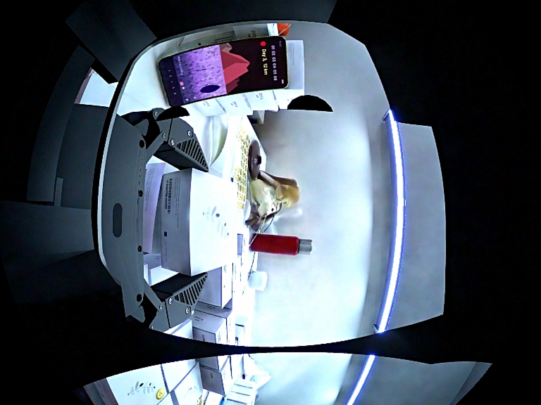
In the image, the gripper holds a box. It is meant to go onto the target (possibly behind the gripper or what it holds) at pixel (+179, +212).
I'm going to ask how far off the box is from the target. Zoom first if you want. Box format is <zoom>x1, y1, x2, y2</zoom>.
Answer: <zoom>110, 130, 310, 330</zoom>
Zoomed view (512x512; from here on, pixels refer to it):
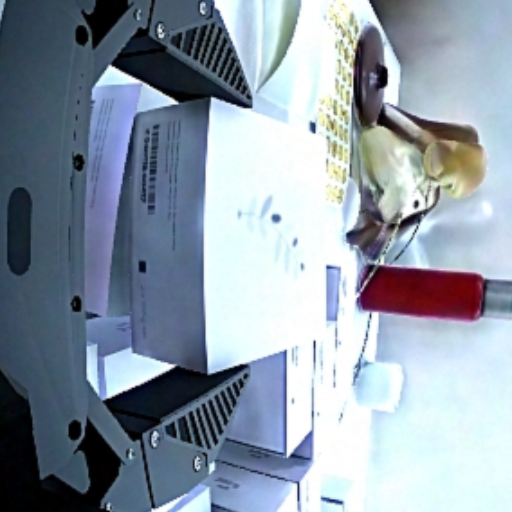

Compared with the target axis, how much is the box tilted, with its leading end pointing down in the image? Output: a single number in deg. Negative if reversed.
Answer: +4

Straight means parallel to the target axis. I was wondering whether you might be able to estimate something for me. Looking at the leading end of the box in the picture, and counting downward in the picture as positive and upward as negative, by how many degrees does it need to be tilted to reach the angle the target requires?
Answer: -4°

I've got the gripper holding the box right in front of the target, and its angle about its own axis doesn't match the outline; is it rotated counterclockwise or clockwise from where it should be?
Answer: It's rotated 5° counterclockwise from where it should be.

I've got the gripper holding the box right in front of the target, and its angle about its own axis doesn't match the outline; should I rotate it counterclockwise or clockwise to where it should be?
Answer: Rotate it 5° clockwise.

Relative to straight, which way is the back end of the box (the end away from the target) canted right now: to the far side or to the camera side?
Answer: Camera side

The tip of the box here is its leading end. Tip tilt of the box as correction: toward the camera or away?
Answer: As correction, the tip should be tilted 12° toward the camera.

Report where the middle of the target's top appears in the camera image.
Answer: (177, 211)

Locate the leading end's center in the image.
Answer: (199, 234)

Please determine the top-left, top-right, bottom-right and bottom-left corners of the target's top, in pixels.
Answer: (142, 81), (233, 134), (211, 310), (106, 318)

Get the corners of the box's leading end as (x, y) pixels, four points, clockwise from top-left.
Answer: (135, 112), (256, 145), (255, 326), (132, 353)

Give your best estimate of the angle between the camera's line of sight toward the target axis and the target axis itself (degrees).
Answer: 53°

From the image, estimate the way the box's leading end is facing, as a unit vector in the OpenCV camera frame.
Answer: [-0.94, 0.04, 0.35]

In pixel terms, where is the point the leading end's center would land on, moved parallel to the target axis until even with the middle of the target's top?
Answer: (176, 231)

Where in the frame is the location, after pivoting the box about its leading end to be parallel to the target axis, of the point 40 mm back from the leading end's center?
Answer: (271, 243)
